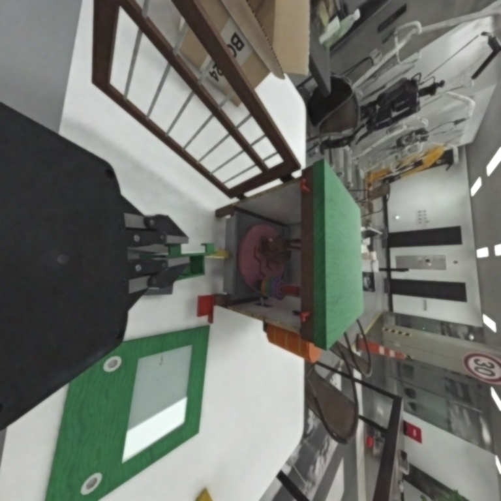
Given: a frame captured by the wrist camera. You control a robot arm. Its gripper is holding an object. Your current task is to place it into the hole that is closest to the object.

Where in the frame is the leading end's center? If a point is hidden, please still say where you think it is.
(168, 265)
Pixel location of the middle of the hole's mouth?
(134, 264)
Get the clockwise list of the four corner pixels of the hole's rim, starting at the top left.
(99, 245), (166, 253), (162, 279), (93, 278)
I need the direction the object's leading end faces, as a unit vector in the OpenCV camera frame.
[-0.83, 0.01, 0.55]
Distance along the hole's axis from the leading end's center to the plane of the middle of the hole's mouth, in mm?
Can't tell exactly when looking along the axis: roughly 17 to 43 mm. A side view would settle it.
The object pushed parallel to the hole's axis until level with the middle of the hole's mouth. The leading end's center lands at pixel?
(161, 264)
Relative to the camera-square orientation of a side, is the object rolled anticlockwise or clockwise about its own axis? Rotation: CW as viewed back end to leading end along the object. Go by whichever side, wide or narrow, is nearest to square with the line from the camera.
Anticlockwise
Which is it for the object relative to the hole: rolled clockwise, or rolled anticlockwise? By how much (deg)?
Anticlockwise, 11°
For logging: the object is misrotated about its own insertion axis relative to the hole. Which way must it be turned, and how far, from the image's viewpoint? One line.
clockwise 11 degrees
